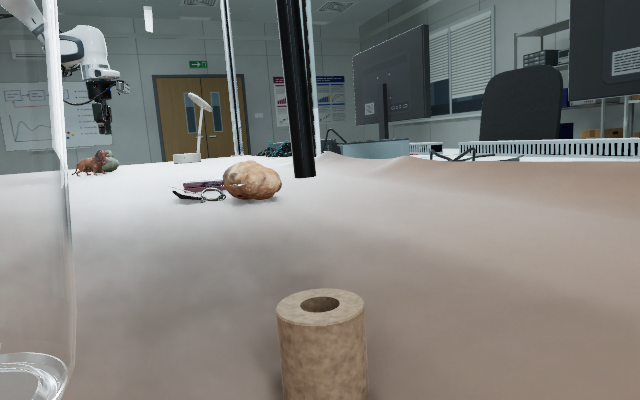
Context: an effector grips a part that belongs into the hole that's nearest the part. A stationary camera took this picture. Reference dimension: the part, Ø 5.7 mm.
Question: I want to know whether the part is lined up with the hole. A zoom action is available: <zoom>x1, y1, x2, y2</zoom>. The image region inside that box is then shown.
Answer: <zoom>90, 20, 410, 340</zoom>
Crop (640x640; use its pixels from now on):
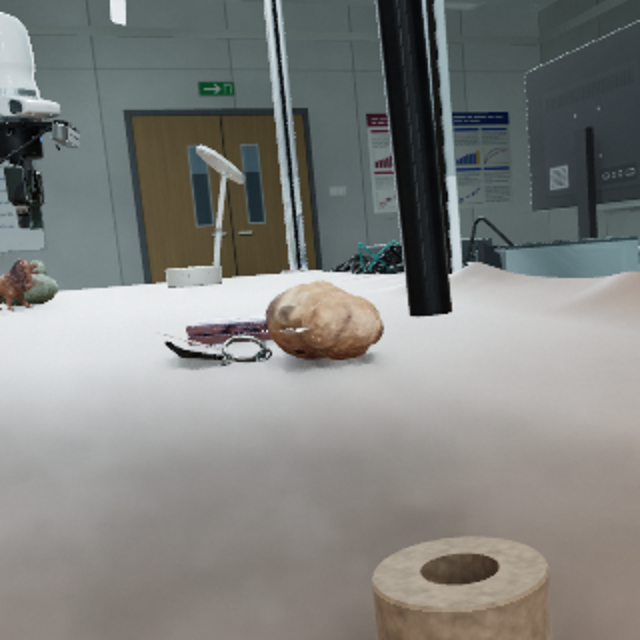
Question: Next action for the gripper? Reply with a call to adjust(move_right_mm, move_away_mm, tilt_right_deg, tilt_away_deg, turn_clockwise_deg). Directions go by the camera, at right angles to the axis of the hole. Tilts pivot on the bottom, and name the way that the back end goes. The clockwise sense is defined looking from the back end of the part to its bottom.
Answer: adjust(1.4, -0.9, 2, 1, 0)
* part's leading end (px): [430, 313]
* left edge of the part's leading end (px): [409, 315]
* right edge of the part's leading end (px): [452, 311]
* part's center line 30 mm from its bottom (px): [406, 79]
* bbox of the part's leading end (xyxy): [409, 310, 452, 317]
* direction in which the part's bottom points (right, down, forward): [0.10, 0.98, 0.17]
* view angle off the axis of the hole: 67 degrees
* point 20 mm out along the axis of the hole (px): [449, 427]
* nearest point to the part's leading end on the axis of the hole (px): [441, 313]
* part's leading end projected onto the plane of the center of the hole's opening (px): [449, 566]
